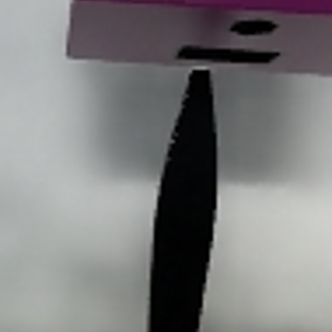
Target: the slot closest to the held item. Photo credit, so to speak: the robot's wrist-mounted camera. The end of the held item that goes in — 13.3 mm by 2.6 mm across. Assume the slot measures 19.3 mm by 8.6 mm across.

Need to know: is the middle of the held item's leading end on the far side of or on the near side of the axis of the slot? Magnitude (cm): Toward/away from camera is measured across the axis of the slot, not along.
Hard to tell from this view: probably between 0.00 cm and 1.00 cm to the far side. A closer look or another angle would help.
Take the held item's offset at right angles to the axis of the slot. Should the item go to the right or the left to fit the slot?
It should go to the right.
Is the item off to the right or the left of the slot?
It's off to the left.
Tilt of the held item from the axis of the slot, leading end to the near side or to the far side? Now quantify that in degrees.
2° to the near side
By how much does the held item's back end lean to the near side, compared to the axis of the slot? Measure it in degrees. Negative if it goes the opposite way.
-2
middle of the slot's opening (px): [226, 55]
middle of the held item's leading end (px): [200, 70]
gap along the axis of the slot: 0.22 cm
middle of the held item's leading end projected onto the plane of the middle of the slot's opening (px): [202, 58]
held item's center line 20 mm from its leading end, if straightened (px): [185, 176]
